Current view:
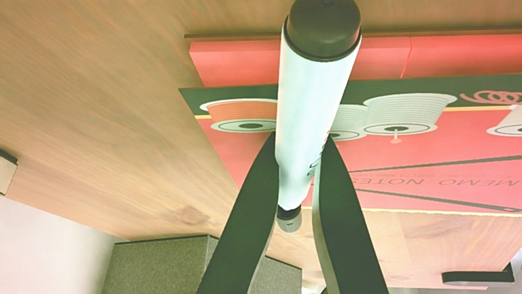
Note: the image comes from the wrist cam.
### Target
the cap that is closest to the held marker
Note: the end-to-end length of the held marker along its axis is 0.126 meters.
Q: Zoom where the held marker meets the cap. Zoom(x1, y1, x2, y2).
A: zoom(240, 160, 340, 260)
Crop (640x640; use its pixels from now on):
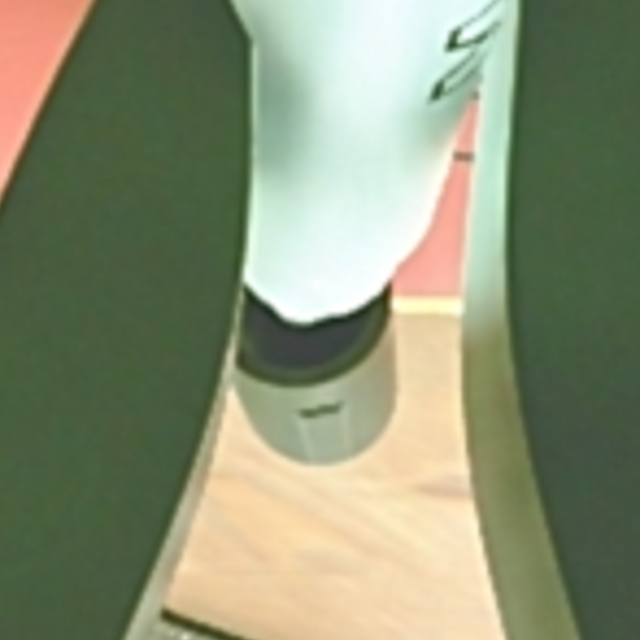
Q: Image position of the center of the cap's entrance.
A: (296, 291)
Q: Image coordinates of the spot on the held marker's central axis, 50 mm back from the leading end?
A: (349, 59)
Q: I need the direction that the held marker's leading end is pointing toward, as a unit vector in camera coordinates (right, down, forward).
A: [0.01, 0.43, 0.90]
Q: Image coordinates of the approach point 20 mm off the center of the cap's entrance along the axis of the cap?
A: (278, 216)
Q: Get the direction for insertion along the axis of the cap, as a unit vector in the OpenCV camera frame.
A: [0.12, 0.41, 0.90]
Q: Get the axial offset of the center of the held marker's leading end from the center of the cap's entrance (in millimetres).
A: 3.9 mm
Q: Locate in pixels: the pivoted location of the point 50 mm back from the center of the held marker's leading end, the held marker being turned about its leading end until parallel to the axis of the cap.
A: (246, 72)
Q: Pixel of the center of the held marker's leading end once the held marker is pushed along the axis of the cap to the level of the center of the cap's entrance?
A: (302, 315)
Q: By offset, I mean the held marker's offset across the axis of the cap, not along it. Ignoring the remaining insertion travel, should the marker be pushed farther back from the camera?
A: Yes.
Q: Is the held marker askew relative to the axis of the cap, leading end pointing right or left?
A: Left
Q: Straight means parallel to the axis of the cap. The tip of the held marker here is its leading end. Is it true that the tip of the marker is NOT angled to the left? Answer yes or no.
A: no
